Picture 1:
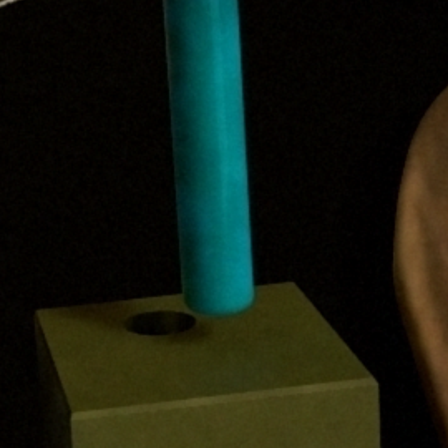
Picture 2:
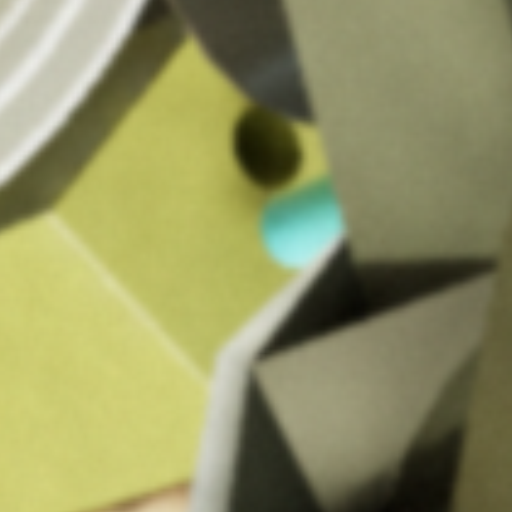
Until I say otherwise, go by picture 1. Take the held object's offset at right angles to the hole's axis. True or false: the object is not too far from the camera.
True

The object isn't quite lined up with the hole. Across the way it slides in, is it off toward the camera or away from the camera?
toward

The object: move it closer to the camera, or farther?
Farther

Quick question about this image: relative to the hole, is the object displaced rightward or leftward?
It's displaced rightward.
